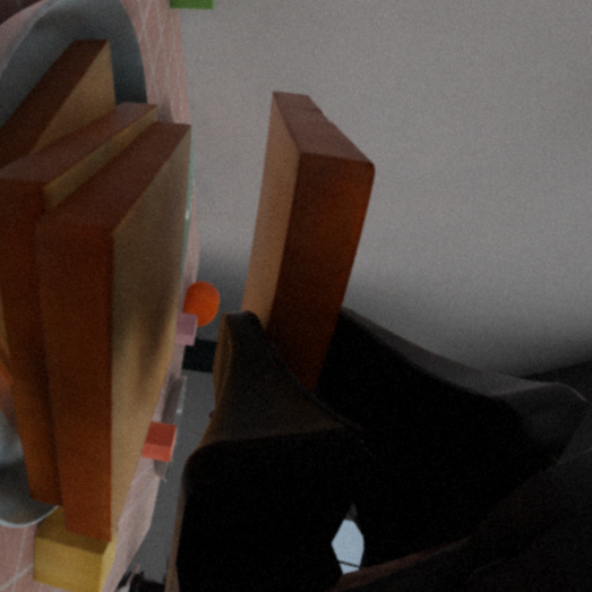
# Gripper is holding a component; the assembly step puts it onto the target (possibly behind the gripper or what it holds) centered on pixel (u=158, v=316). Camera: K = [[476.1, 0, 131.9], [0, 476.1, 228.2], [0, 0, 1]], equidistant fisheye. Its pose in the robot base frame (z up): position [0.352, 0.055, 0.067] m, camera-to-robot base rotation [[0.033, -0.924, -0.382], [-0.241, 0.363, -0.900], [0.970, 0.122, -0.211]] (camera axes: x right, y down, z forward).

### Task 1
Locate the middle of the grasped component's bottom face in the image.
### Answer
(256, 277)
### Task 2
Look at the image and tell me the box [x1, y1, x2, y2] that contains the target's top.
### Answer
[112, 120, 192, 544]
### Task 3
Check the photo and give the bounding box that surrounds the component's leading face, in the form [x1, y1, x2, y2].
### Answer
[215, 90, 300, 516]
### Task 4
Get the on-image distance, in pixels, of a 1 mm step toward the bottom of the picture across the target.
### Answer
3.0
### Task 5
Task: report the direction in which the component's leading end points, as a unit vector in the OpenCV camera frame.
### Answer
[-0.97, -0.13, 0.20]
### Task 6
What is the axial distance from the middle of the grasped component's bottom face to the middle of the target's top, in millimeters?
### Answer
30.7
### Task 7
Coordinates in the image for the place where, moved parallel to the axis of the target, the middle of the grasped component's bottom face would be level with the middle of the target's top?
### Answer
(166, 265)
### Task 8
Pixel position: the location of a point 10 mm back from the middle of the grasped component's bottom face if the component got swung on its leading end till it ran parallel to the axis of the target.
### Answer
(285, 281)
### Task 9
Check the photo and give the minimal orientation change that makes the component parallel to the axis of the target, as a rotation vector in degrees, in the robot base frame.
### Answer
[0, 1, 0]
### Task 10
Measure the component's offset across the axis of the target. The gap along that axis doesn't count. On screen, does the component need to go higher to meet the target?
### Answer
No
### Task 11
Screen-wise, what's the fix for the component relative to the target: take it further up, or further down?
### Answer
Take it further down on the screen.
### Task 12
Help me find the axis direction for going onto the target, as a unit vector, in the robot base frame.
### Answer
[0.00, 0.00, -1.00]
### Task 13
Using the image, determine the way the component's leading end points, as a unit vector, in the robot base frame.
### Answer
[0.01, 0.01, -1.00]
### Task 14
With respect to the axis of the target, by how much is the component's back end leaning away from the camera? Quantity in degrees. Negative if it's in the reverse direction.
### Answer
1
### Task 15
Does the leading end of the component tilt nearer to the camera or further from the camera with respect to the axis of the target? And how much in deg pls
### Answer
1° nearer
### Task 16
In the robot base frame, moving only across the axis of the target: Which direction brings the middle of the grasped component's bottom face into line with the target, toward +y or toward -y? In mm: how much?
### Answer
10.0 mm +y
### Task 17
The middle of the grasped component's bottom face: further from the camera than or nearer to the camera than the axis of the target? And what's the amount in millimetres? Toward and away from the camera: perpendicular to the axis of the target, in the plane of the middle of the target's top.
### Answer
Hard to tell from this view: somewhere between 6.0 mm nearer and 5.0 mm further. A closer look or another angle would help.
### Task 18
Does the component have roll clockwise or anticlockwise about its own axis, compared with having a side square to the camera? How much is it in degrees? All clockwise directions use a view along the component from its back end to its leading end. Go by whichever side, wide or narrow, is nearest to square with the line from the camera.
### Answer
28° anticlockwise
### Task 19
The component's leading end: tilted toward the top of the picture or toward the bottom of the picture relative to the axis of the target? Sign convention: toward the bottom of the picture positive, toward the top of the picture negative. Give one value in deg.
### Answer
-1
